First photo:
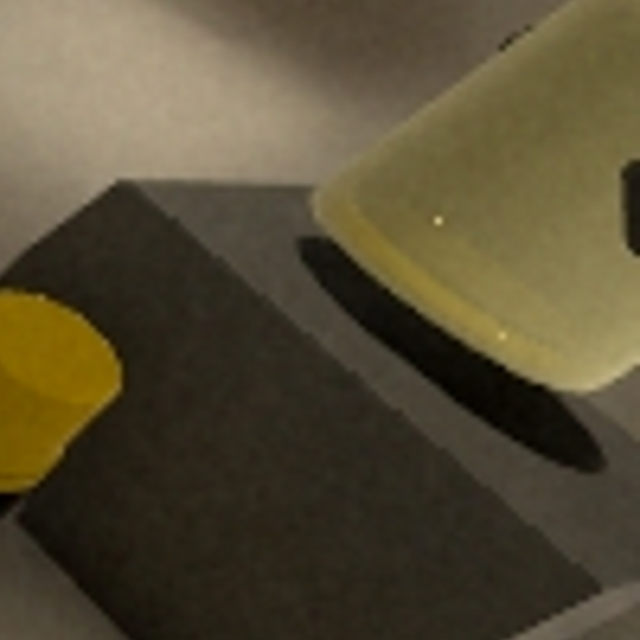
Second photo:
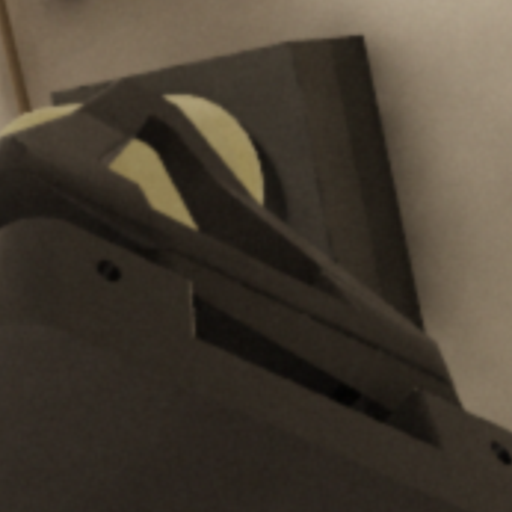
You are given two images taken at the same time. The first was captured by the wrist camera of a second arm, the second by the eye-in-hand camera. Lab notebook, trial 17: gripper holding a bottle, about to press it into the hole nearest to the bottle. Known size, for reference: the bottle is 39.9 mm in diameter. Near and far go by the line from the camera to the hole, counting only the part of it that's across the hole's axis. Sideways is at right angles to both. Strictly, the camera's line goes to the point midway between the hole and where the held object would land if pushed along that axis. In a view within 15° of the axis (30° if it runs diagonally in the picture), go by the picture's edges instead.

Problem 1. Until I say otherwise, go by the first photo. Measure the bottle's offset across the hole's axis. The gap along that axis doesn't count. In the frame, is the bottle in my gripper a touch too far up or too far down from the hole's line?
up

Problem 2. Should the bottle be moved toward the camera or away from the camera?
toward the camera

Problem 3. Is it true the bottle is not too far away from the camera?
No
